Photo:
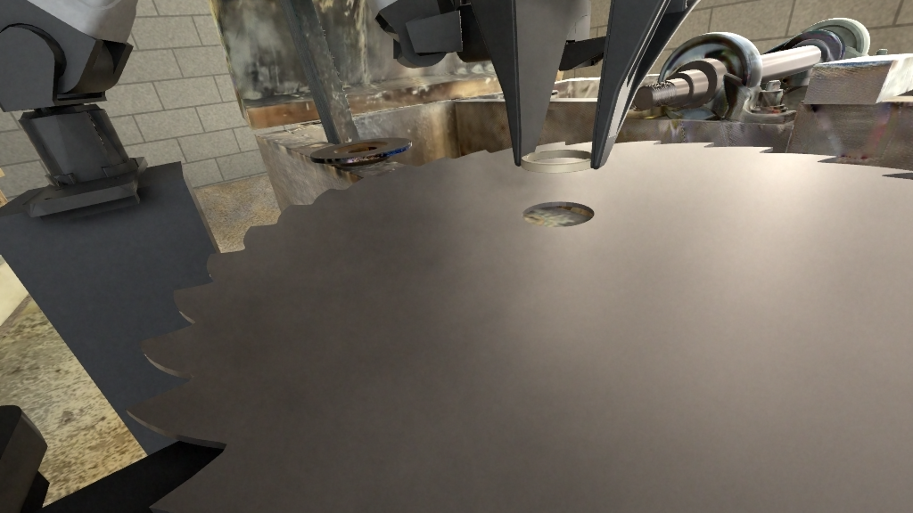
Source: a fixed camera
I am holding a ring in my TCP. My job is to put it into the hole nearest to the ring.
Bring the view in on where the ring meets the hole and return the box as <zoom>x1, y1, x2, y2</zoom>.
<zoom>500, 130, 640, 270</zoom>
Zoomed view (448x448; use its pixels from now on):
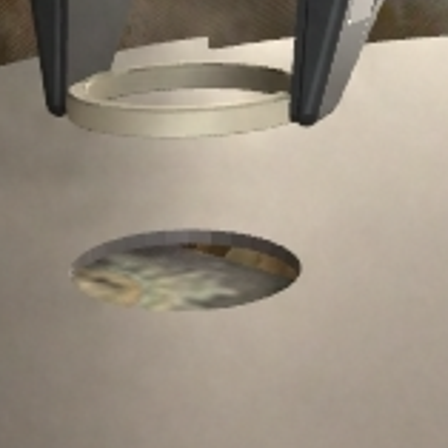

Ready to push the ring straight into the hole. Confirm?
Yes. It's lined up and straight, so slide it straight in.

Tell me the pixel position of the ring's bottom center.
(186, 109)

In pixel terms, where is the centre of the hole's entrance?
(182, 267)

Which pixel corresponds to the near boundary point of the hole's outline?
(182, 312)

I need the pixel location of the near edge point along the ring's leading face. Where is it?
(186, 138)

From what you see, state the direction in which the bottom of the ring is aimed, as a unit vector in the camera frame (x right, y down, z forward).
[0.09, 0.90, 0.42]

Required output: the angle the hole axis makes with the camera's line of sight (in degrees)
69°

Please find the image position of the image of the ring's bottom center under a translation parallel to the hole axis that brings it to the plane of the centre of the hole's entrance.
(184, 266)

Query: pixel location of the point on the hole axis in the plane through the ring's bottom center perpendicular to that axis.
(184, 110)
